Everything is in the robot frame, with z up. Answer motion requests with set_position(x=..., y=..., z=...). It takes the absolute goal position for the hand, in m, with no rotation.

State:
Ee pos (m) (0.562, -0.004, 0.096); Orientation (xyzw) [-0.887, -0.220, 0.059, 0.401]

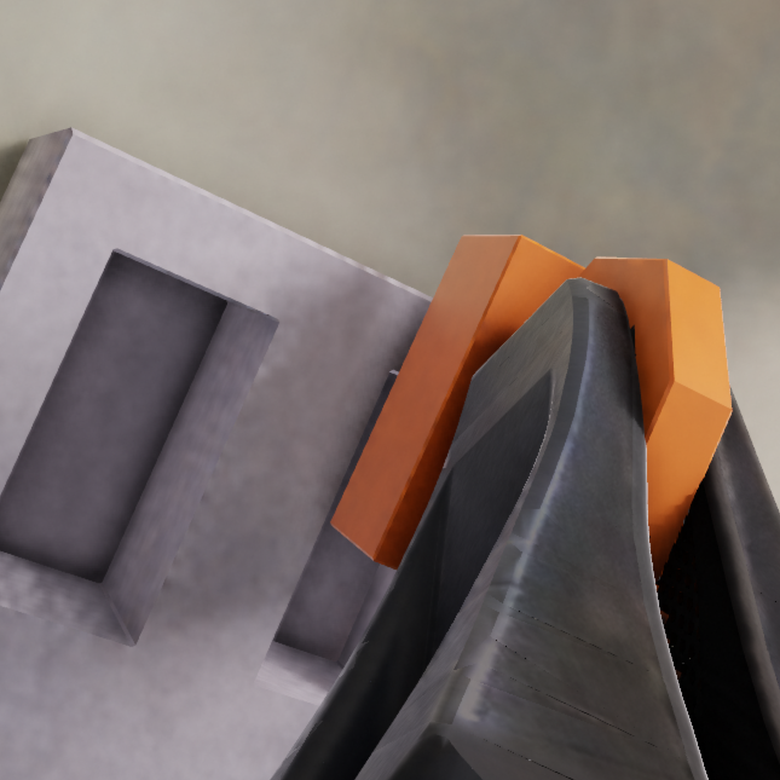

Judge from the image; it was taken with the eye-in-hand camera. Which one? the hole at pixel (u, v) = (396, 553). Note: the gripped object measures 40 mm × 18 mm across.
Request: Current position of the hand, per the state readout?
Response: (0.562, -0.004, 0.096)
